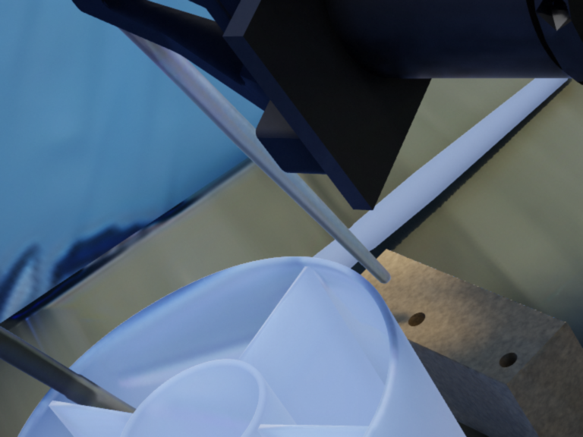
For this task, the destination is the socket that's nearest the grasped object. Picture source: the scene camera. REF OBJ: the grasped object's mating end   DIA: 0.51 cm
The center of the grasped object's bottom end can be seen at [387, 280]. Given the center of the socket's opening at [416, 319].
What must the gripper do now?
Swing the grasped object's tail end 10° right, pivoting on its bottom. Shift the grasped object 1.1 mm right and 2.4 mm away from the camera. Then push it straight in.
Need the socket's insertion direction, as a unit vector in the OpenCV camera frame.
[0.47, 0.71, 0.53]
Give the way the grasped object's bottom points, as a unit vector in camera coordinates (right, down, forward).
[0.59, 0.59, 0.54]
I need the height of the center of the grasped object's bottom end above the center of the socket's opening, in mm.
19.8 mm
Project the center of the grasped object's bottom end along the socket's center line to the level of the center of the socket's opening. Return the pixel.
[416, 325]
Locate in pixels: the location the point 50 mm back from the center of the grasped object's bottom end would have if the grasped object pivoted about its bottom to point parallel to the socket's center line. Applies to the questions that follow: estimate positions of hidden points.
[311, 161]
